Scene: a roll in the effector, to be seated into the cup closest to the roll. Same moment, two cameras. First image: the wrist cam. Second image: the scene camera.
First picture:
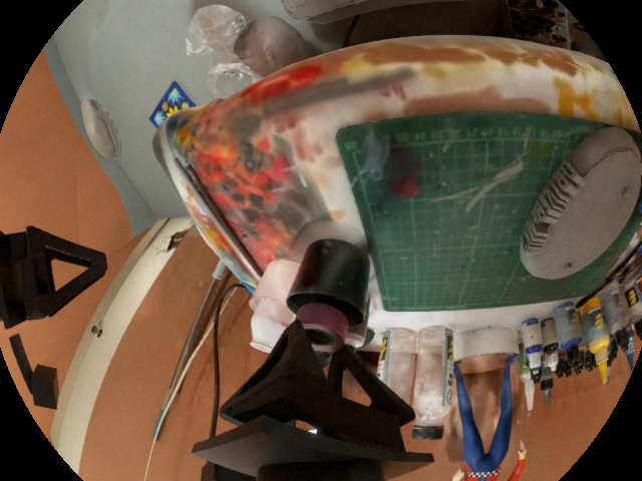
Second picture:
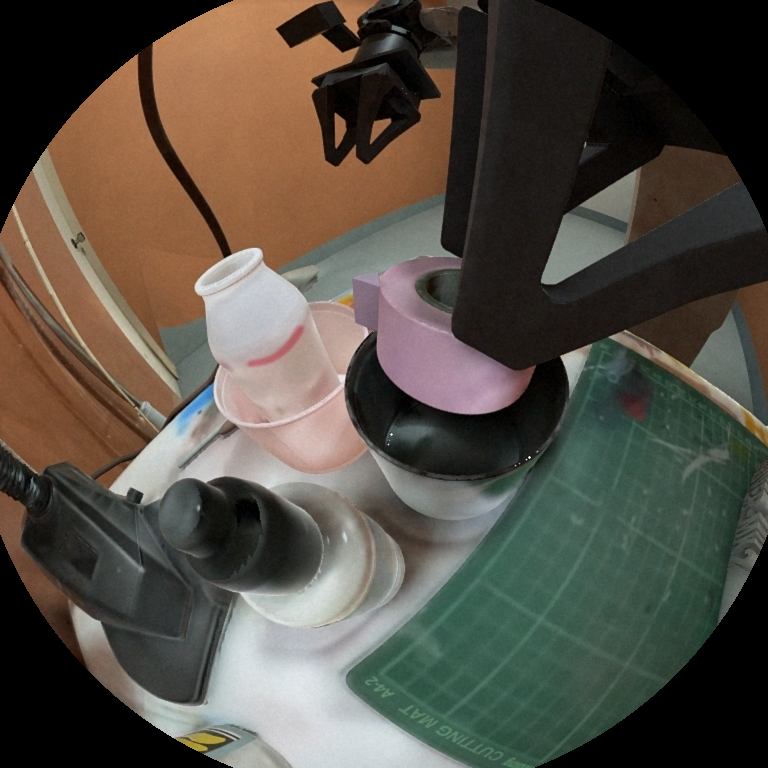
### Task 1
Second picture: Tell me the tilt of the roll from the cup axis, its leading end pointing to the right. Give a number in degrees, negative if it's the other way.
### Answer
-10
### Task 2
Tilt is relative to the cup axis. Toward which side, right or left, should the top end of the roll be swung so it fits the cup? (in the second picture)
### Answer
left
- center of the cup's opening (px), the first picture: (324, 312)
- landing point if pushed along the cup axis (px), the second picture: (456, 368)
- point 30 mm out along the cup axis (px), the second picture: (456, 271)
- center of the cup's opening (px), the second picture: (457, 367)
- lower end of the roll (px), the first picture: (322, 319)
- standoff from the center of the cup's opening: 6 mm
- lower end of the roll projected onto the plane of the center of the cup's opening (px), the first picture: (324, 312)
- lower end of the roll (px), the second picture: (456, 352)
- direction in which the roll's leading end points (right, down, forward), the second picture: [-0.01, 0.71, 0.70]
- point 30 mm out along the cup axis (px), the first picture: (315, 347)
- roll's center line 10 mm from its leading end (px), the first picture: (319, 329)
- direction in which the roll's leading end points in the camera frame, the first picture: [0.23, -0.58, 0.78]
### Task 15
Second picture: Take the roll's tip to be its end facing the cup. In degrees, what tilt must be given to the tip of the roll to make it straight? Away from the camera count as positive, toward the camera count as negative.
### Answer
+8°
